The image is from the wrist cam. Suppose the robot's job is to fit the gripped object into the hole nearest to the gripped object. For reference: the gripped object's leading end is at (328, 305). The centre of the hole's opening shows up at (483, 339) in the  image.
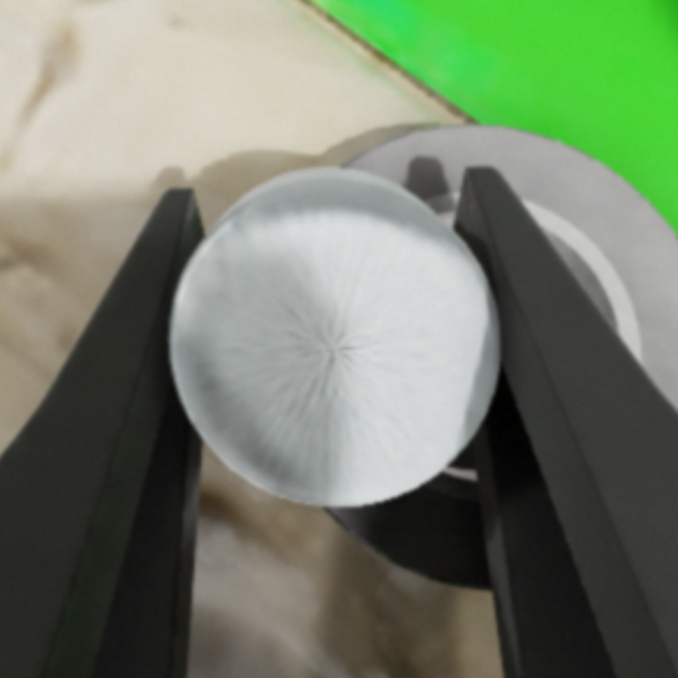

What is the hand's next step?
Swing the gripped object's back end 17° up in the image, pivoting on its leading end. Shift the gripped object 1.90 cm right and 0.34 cm down in the image. Then slide it straight in.
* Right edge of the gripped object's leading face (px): (470, 305)
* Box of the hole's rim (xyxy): [350, 210, 621, 481]
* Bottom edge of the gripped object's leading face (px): (331, 443)
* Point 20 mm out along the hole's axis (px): (526, 332)
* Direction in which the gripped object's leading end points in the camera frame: [0.08, -0.02, 1.00]

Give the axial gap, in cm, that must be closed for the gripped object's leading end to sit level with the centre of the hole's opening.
Hard to tell when looking along the axis: roughly 0.80 to 1.90 cm. A look from the side would settle it.
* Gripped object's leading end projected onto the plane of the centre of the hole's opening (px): (326, 312)
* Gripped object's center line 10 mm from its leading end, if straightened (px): (330, 298)
